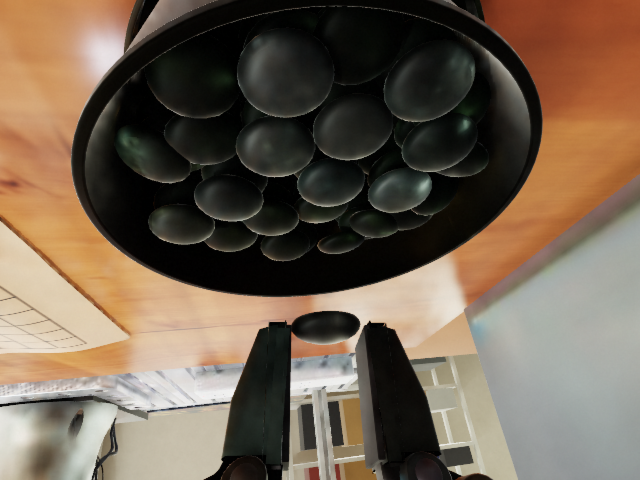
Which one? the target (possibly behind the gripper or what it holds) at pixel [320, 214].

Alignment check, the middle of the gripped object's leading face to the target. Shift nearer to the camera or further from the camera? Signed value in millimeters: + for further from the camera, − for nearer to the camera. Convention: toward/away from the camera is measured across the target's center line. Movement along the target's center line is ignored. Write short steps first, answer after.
Leading end at (325,320), target at (320,214)
Gap along the axis ≈ 40.4 mm
Pushed straight on, it lands at (311,212)
Its miss has a component of 3.5 px nearer to the camera
Scale that way ≈ 1.54 px/mm
Offset = 3.5 / 1.54 = 2.3 mm
=> 2.3
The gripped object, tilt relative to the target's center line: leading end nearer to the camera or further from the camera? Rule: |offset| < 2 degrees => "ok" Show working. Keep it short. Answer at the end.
Leading end at (325,320)
10 mm back along its center line: (327,353)
If it were straight, that would be at (329,353)
The difference has a component of 0.0 px further from the camera
At about 0.79 px/mm, that's 0.0 / 0.79 = 0.0 mm
Its back end leans asin(0.0 / 10) = 0° that way
=> ok
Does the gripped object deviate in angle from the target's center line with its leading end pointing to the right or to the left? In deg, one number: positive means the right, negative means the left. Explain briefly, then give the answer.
Leading end at (325,320)
10 mm back along its center line: (327,353)
If it were straight, that would be at (329,353)
The difference has a component of 2.1 px to the left
At about 3.41 px/mm, that's 2.1 / 3.41 = 0.6 mm
Its back end leans asin(0.6 / 10) = 3° that way, so its leading end points to the right
=> 3
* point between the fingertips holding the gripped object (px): (324,324)
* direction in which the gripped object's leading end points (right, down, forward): [-0.05, -0.87, 0.50]
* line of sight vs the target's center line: 56 degrees
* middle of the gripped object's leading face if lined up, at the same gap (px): (335,321)
